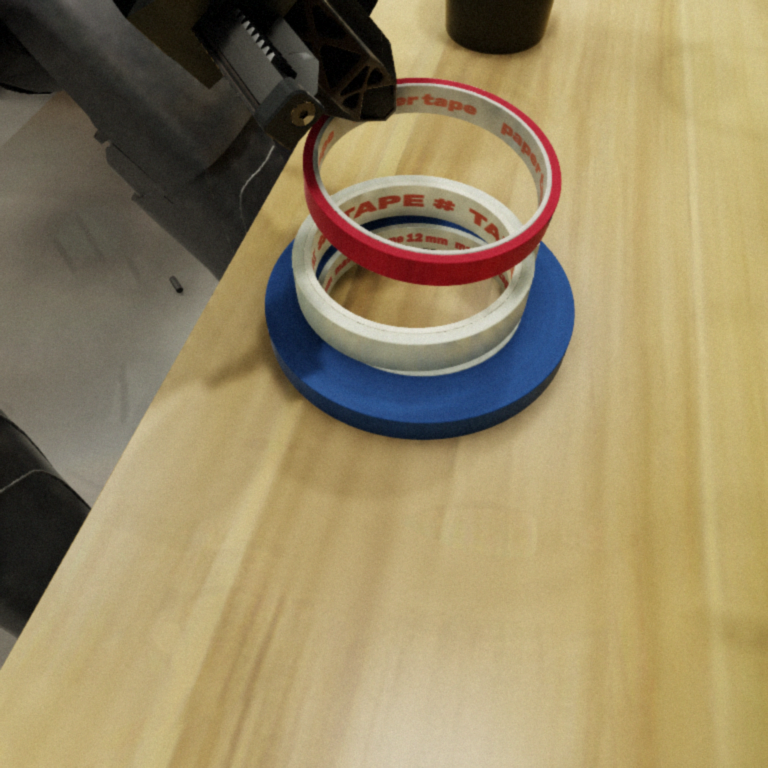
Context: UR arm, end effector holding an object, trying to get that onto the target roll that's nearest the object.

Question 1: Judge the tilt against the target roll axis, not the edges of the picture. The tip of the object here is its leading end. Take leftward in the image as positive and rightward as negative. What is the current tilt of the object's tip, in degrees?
5°
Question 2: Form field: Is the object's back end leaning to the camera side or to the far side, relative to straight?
The back end leans 7° to the camera side.
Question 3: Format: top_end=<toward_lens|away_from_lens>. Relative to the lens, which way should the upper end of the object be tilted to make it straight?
top_end=away_from_lens
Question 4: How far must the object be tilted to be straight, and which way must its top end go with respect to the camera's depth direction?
7 degrees, top end away from the camera
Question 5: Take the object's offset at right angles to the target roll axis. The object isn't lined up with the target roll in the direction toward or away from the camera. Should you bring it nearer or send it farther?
Nearer
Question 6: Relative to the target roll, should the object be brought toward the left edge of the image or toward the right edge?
It should be brought toward the left edge.
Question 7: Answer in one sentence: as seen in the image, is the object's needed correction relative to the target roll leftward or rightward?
Its needed correction is leftward.
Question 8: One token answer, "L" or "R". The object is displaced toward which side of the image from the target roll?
R
